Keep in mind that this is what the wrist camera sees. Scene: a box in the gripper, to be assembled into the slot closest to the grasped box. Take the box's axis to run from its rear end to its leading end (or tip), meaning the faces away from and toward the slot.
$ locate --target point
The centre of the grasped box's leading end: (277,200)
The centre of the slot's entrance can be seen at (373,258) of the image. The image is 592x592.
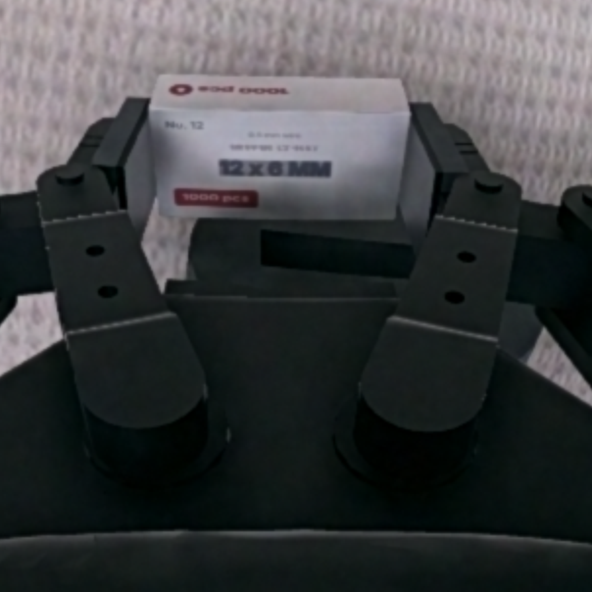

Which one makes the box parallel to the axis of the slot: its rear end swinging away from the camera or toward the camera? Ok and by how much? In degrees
away, 12°
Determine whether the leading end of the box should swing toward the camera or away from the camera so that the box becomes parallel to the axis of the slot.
toward
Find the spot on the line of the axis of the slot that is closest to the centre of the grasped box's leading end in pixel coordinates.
(383,220)
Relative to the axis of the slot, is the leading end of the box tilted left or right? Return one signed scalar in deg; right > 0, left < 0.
6
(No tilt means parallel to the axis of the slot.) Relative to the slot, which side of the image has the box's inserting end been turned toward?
Right
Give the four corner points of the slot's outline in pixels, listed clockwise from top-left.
(259,228), (469,249), (486,284), (260,265)
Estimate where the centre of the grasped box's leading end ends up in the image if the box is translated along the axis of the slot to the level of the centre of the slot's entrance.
(269,238)
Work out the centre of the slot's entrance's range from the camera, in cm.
17.1 cm
